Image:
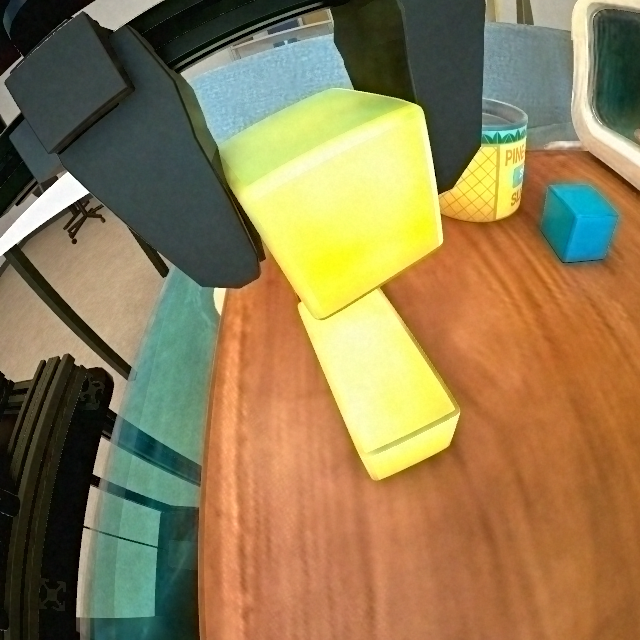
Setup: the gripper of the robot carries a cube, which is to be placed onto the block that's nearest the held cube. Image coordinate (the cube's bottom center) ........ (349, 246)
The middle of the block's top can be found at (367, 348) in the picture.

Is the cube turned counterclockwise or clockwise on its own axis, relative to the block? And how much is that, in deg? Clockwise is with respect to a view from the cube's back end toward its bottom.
counterclockwise, 6 degrees
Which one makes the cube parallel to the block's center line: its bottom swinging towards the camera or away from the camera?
towards
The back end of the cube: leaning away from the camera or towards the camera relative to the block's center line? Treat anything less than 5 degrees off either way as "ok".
ok
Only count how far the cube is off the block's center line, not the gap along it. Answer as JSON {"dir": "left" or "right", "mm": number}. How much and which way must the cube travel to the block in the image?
{"dir": "left", "mm": 1.5}
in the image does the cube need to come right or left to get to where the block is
left
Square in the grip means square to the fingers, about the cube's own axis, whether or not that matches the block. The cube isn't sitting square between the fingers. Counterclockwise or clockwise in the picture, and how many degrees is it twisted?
Counterclockwise, 7°
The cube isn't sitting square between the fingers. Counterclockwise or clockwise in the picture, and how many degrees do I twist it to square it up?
Clockwise, 7°
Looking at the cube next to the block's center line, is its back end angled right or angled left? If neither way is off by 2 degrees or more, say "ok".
left
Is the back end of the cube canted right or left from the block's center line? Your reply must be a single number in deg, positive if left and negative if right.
6
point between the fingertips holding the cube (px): (347, 225)
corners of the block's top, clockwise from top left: (294, 301), (368, 270), (464, 411), (361, 461)
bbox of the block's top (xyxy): [294, 270, 464, 461]
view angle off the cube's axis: 50 degrees
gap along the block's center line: 36.5 mm
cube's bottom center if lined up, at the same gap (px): (343, 250)
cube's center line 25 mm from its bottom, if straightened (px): (321, 136)
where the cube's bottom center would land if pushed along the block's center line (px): (371, 345)
